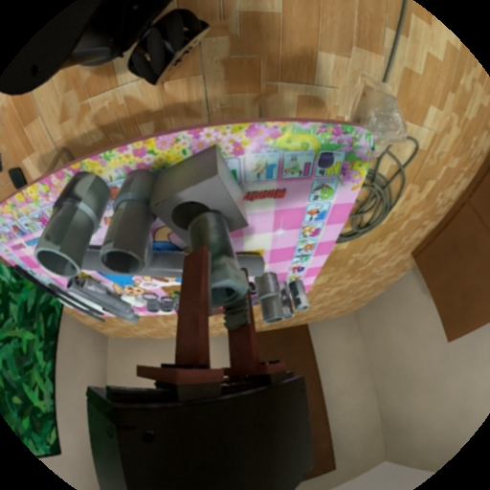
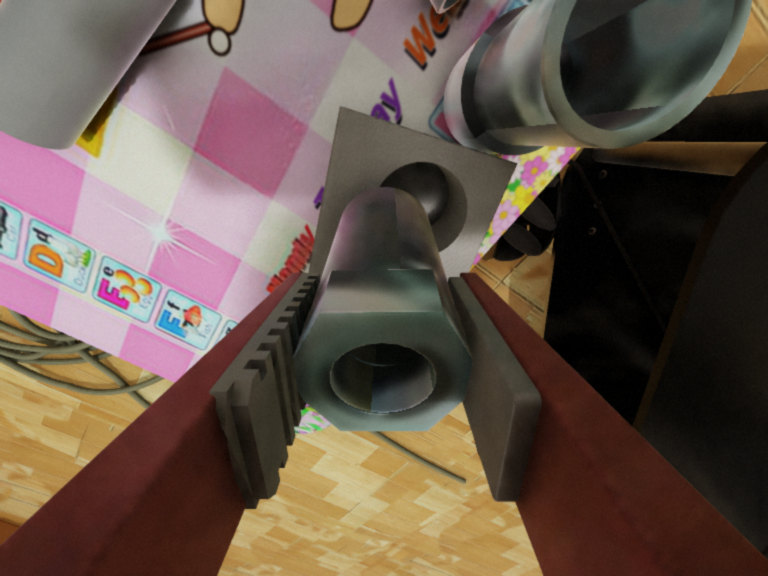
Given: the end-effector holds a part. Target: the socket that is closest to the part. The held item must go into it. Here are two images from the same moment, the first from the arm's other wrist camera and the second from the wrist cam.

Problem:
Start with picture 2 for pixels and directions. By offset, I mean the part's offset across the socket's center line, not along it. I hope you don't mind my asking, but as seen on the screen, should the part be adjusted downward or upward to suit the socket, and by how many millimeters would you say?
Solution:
Upward, 5 mm
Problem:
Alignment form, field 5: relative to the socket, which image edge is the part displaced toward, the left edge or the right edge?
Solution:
Left edge
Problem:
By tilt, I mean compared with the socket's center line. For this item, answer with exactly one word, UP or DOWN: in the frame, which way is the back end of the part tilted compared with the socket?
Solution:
DOWN
